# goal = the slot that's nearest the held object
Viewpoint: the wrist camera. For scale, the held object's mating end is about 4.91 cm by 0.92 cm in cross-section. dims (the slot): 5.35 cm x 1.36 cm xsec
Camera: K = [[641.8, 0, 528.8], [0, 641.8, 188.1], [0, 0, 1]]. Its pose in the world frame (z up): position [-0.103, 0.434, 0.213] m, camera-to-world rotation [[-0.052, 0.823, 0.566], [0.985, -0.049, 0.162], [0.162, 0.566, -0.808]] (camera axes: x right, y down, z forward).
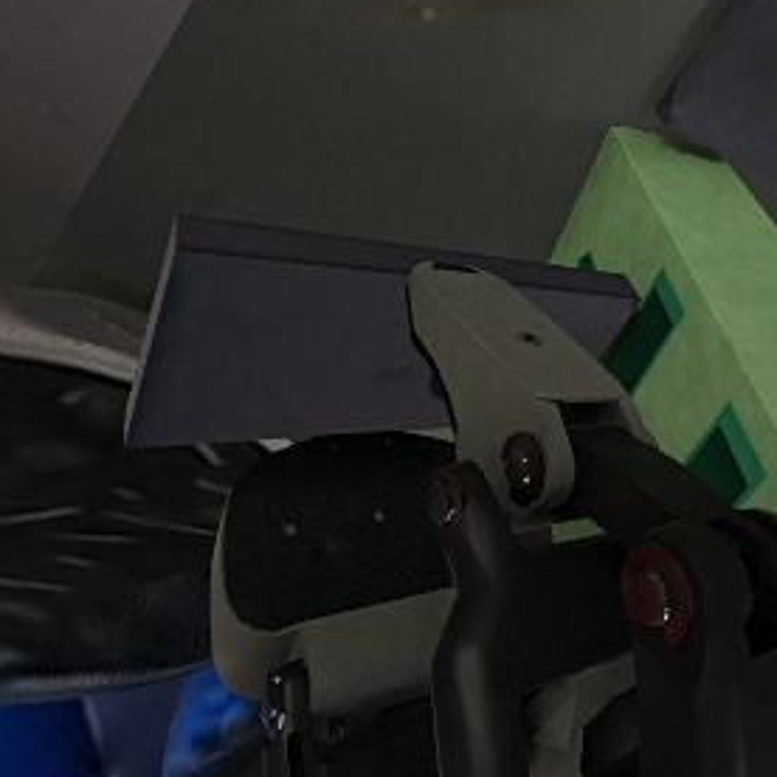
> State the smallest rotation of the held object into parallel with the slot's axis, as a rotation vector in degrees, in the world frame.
[13, -4, 7]
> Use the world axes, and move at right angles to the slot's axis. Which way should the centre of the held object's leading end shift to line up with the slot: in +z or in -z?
+z
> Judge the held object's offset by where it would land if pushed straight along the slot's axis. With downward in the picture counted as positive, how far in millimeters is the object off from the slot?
-5.8 mm
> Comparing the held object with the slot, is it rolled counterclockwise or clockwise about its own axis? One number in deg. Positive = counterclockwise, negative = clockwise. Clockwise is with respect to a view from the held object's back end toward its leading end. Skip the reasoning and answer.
0
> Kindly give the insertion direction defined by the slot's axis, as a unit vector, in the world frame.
[0.28, 0.96, 0.00]
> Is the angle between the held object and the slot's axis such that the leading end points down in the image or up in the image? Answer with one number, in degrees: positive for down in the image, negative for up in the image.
-5
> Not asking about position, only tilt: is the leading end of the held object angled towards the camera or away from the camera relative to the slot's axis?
away
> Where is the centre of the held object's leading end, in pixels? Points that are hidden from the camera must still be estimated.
(587,351)
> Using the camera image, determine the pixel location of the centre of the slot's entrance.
(620,377)
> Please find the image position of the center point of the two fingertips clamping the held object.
(396,340)
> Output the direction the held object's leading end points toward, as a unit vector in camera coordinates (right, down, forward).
[0.82, 0.14, 0.56]
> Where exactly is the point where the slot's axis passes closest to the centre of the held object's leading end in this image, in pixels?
(593,374)
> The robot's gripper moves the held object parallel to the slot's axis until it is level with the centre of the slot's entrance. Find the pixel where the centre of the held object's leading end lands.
(613,354)
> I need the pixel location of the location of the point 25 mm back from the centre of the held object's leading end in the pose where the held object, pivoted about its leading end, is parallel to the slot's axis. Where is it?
(499,340)
